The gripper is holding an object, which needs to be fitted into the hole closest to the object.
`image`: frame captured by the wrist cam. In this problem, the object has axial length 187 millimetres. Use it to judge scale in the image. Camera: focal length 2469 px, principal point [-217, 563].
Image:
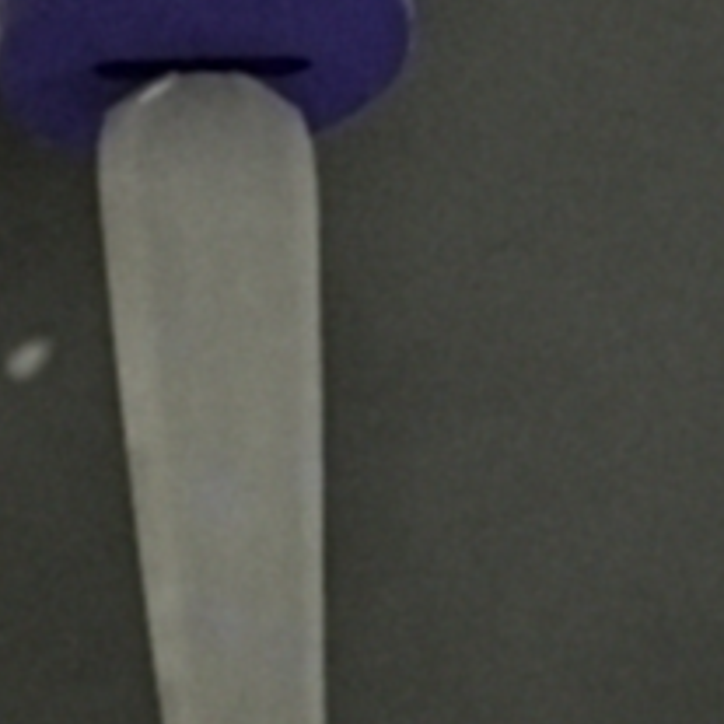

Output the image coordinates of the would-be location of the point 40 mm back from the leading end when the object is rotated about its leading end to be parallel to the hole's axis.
[241, 586]
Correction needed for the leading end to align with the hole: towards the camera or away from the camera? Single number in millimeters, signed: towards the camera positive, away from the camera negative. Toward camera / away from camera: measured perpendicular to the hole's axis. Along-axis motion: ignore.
-1
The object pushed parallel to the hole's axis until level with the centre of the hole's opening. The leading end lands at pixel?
[200, 64]
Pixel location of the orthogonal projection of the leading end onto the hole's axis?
[201, 80]
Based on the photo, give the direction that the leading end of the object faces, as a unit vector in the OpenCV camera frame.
[0.00, -0.95, 0.31]
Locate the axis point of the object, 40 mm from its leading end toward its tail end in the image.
[233, 585]
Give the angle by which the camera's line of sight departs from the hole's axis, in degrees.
61°
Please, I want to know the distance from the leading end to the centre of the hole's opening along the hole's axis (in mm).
1 mm
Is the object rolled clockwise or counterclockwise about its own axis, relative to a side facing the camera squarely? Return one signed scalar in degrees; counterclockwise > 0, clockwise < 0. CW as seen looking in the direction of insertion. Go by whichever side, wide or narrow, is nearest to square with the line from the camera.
-11
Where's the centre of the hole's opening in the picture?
[200, 67]
